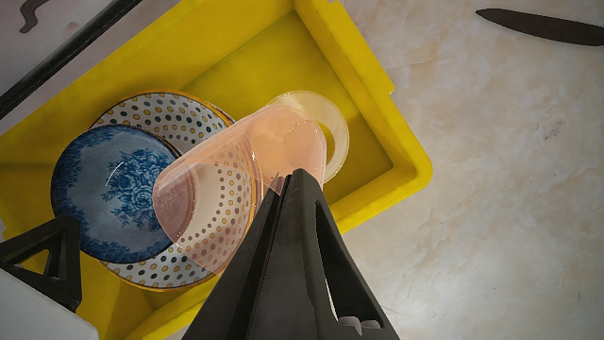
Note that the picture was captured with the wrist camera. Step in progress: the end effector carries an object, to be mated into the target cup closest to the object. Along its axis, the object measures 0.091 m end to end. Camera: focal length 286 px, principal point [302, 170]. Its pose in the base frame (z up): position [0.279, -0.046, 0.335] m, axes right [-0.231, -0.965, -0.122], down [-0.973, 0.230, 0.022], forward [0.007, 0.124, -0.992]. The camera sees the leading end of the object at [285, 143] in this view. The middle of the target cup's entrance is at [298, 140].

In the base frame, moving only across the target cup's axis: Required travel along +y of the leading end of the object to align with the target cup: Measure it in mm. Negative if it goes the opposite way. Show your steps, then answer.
Move right ≈ 5.7 mm, along [-0.23, -0.97, 0.00]
Move toward the bottom of the picture ≈ -4.8 mm, along [-0.97, 0.23, 0.00]
y: 5.7 × -0.97 + -4.8 × 0.23 = -6.6 mm
=> -6.6
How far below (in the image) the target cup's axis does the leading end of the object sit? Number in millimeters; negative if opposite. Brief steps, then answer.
Leading end at [285, 143], target cup at [298, 140]
Gap along the axis ≈ 30.2 mm
Pushed straight in, it lands at [292, 146]
Its miss has a component of 5.7 px toward the bottom of the picture
Scale that way ≈ 1.19 px/mm
Offset = 5.7 / 1.19 = 4.8 mm
=> 4.8
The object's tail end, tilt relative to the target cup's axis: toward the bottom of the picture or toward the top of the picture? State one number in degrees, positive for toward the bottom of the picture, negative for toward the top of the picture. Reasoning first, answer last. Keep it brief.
Leading end at [285, 143]
50 mm back along its center line: [260, 183]
If it were straight, that would be at [270, 137]
The difference has a component of 45.9 px toward the bottom of the picture
At about 1.71 px/mm, that's 45.9 / 1.71 = 26.8 mm
Its tail end leans asin(26.8 / 50) = 32° that way, so its leading end points toward the top of the picture
=> 32
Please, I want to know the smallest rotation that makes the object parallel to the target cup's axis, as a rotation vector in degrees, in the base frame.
[17, 29, 0]
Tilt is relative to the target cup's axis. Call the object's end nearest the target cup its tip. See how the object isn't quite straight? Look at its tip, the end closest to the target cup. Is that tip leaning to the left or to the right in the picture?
Right
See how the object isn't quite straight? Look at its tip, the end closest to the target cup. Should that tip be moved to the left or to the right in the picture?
Left
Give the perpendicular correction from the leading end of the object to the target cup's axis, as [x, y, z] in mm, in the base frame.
[3.3, -6.7, 0.0]
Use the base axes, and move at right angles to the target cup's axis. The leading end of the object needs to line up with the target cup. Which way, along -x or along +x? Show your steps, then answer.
Move right ≈ 5.7 mm, along [-0.23, -0.97, 0.00]
Move toward the bottom of the picture ≈ -4.8 mm, along [-0.97, 0.23, 0.00]
x: 5.7 × -0.23 + -4.8 × -0.97 = 3.3 mm
=> +x
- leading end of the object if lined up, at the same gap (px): [293, 137]
